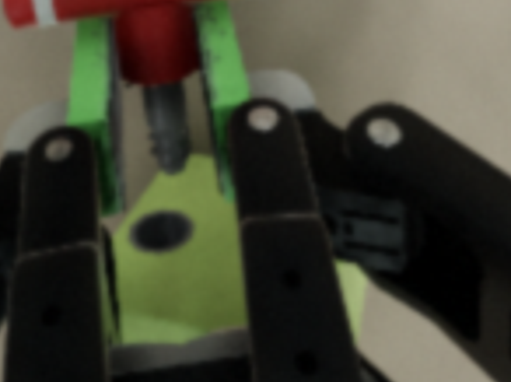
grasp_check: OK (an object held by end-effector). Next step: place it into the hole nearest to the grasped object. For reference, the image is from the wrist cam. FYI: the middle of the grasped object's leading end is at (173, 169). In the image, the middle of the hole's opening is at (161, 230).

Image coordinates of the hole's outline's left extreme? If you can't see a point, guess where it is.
(134, 234)

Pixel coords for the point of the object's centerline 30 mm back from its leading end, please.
(156, 38)

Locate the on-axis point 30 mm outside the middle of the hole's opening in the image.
(147, 109)

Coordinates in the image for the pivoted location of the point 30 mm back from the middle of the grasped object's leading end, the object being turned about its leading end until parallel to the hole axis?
(158, 38)

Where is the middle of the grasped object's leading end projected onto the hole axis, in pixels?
(151, 143)

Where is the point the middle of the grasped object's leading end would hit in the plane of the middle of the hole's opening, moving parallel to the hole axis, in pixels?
(185, 265)

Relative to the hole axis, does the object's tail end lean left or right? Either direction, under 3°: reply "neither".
neither

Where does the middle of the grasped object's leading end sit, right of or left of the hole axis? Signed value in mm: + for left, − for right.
-4.7

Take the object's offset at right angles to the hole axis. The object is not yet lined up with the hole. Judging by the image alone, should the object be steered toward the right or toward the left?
Toward the left

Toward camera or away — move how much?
13.3 mm away from the camera.

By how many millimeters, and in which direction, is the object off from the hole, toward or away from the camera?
13.3 mm toward the camera
